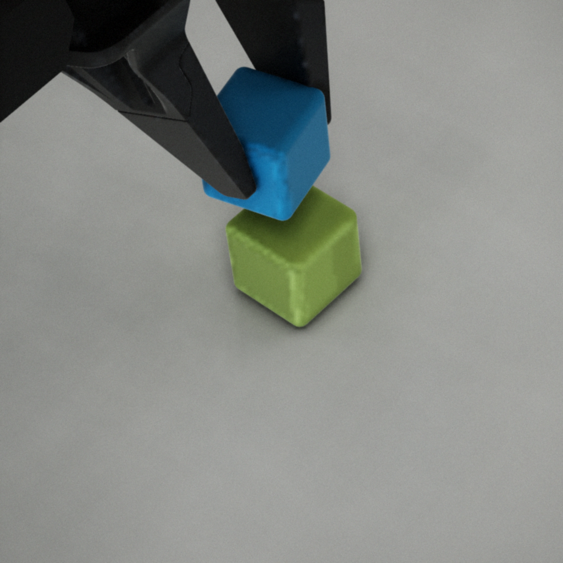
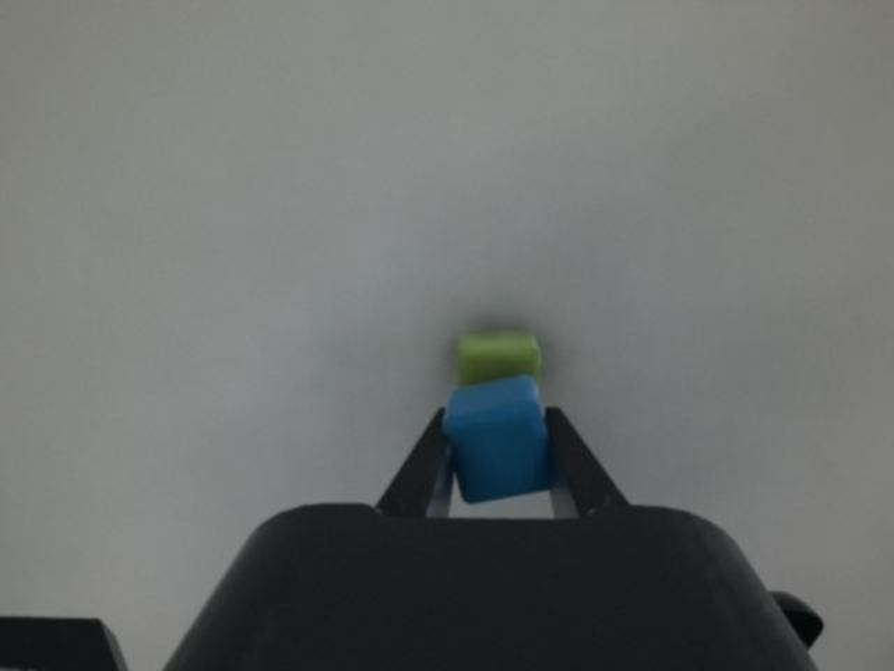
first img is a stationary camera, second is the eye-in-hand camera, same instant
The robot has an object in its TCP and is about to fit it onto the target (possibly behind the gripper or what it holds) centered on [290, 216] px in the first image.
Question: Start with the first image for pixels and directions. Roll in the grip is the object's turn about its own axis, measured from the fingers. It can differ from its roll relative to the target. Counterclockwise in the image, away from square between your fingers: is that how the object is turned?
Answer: Yes

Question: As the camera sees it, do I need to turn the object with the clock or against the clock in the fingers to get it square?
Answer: with

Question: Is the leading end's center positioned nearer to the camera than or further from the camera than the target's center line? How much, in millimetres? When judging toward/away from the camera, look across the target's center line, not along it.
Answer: further, 5 mm

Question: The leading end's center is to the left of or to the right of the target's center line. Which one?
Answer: left

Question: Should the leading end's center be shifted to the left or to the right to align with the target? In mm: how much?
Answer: right, 4 mm

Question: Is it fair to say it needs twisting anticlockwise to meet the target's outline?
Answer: No

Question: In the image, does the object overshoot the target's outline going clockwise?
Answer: No.

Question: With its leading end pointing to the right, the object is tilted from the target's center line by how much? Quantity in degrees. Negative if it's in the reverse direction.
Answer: 0

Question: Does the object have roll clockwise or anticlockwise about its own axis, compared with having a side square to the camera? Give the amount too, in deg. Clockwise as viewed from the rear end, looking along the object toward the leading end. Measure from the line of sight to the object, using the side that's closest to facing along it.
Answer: clockwise, 34°
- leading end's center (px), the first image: (268, 178)
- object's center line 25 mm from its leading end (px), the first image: (258, 110)
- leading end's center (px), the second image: (498, 418)
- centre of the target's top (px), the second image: (498, 387)
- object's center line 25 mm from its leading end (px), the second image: (499, 455)
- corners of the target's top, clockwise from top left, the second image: (459, 349), (539, 351), (536, 424), (458, 422)
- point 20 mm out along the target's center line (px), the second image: (499, 410)
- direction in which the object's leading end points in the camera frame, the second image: [0.08, -0.24, 0.97]
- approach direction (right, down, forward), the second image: [0.07, -0.24, 0.97]
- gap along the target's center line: 11 mm
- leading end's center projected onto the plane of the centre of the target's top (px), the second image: (498, 406)
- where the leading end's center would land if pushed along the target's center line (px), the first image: (271, 205)
